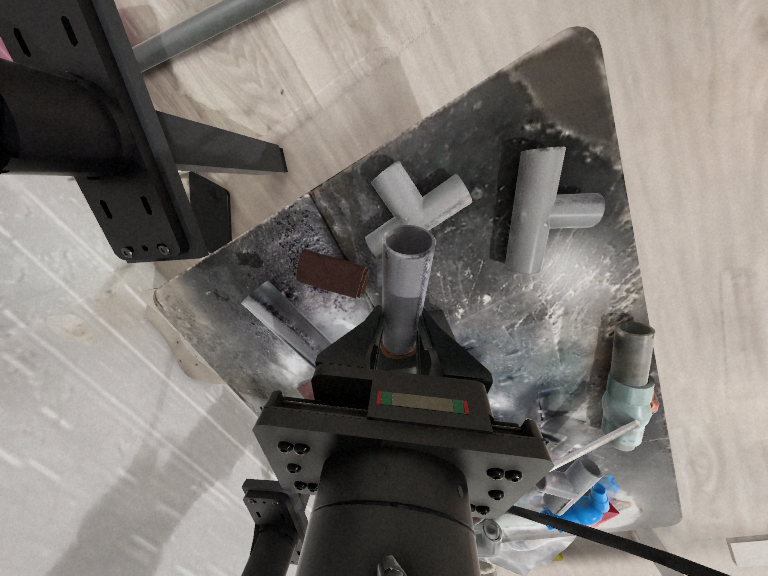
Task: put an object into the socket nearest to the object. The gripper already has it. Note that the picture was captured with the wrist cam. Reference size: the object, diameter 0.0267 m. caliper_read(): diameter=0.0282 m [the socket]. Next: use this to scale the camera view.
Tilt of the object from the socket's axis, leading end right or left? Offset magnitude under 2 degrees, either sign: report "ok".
left

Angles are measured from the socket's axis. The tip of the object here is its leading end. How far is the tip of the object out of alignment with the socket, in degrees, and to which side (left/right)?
9 degrees, left

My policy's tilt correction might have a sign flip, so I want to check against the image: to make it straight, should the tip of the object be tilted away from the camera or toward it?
The tip should be tilted toward the camera.

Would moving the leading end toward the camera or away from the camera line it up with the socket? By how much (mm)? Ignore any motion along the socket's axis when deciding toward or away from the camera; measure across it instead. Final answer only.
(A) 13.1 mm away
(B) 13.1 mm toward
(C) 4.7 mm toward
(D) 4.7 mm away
D

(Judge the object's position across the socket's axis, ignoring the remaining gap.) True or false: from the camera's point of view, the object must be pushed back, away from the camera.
True

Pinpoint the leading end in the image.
(399, 339)

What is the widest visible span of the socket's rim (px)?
34 px

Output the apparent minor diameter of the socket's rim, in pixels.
20 px

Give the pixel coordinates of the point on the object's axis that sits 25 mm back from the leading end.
(401, 321)

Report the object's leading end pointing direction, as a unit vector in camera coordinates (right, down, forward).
[0.00, 0.67, 0.74]

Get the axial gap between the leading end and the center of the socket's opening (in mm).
8.6 mm

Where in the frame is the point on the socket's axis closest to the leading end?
(399, 336)

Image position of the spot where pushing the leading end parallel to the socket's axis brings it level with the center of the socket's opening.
(401, 348)
